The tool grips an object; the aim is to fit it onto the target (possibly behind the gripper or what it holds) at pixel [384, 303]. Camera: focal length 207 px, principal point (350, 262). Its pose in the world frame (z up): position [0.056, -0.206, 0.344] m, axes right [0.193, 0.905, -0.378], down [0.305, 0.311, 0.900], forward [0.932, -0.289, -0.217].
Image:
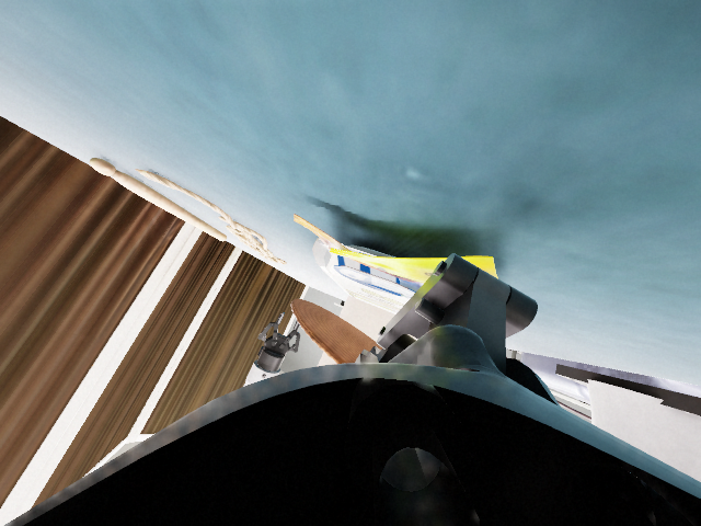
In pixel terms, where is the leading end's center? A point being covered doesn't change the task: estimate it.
(366, 347)
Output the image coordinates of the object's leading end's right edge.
(447, 408)
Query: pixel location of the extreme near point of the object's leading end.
(355, 370)
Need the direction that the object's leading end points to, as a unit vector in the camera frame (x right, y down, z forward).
[0.56, -0.82, 0.12]
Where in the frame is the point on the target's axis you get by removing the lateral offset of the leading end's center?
(368, 347)
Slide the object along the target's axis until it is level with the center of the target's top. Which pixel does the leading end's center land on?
(383, 302)
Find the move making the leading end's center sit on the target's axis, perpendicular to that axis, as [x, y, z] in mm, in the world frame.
[5.4, 1.0, 0.0]
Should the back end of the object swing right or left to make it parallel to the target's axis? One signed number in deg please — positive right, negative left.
12
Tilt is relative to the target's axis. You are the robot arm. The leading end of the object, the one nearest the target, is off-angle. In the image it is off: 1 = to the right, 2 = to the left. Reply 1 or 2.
1
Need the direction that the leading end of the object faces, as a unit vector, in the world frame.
[-0.03, 0.22, -0.98]
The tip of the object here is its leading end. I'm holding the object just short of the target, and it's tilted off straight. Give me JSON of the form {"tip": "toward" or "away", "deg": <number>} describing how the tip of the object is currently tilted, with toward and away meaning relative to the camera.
{"tip": "toward", "deg": 3}
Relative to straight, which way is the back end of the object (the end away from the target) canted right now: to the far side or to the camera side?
Far side
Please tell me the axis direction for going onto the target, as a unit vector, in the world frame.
[0.00, 0.00, -1.00]
